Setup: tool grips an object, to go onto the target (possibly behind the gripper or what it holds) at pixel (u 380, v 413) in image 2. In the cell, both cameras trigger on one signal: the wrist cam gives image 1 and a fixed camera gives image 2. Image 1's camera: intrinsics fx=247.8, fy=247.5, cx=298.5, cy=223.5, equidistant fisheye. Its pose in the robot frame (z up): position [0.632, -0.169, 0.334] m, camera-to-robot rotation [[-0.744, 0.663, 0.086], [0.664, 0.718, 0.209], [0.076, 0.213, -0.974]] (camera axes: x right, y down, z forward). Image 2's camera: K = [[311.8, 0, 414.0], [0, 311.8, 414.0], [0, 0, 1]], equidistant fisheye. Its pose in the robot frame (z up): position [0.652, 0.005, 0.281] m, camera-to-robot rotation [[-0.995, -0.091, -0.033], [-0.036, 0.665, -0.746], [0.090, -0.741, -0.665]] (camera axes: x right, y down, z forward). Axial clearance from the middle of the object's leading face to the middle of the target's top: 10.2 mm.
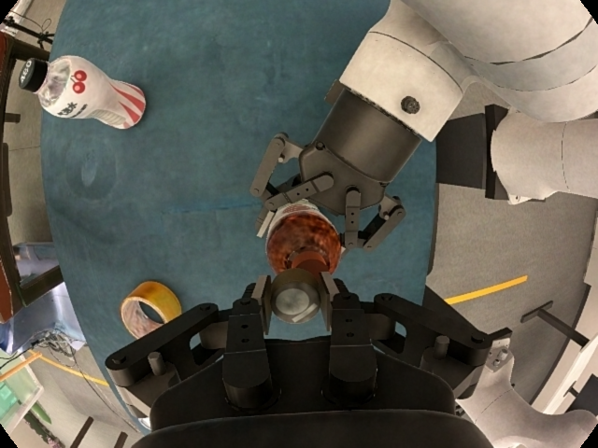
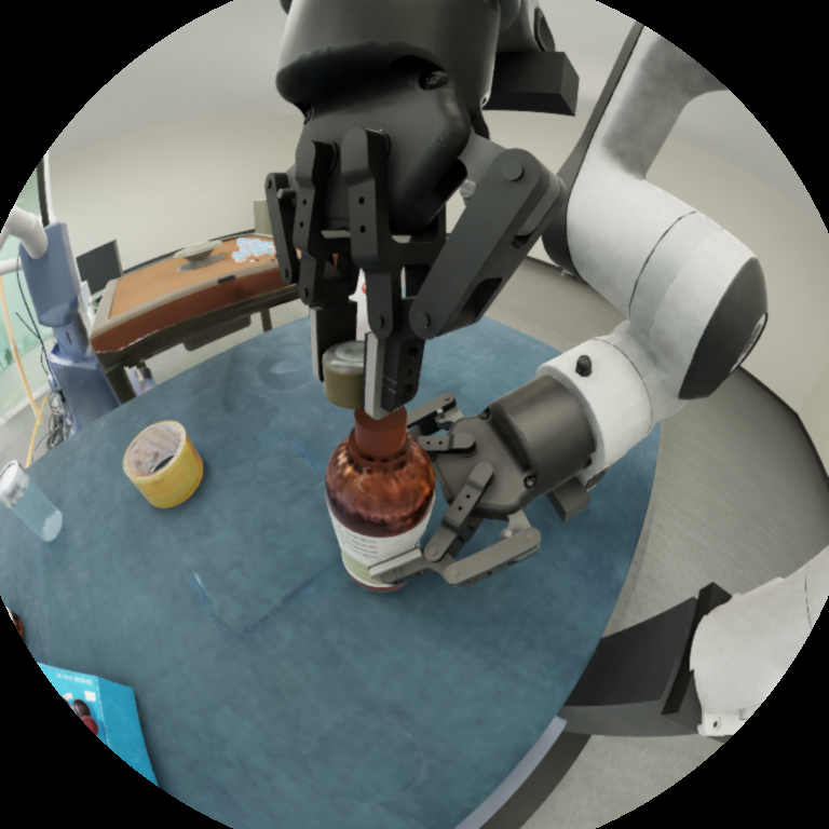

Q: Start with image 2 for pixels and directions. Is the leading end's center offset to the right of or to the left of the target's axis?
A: Left
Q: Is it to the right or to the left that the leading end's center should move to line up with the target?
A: Right
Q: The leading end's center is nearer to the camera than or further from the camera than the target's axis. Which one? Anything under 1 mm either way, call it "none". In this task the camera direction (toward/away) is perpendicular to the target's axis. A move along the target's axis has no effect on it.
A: Further
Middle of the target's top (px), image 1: [311, 276]
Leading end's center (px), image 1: [294, 290]
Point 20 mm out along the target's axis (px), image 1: [315, 290]
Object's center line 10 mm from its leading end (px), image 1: [295, 297]
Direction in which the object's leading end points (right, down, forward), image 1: [-0.05, -0.21, 0.98]
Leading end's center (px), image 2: [357, 388]
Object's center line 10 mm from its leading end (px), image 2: [356, 369]
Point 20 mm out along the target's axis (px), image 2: [381, 378]
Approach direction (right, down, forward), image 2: [-0.09, 0.74, 0.67]
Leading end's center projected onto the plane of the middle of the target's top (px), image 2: [357, 405]
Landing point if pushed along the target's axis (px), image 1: [294, 283]
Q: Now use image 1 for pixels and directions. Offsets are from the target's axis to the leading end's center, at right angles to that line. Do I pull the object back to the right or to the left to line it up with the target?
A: right
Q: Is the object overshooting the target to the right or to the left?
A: left
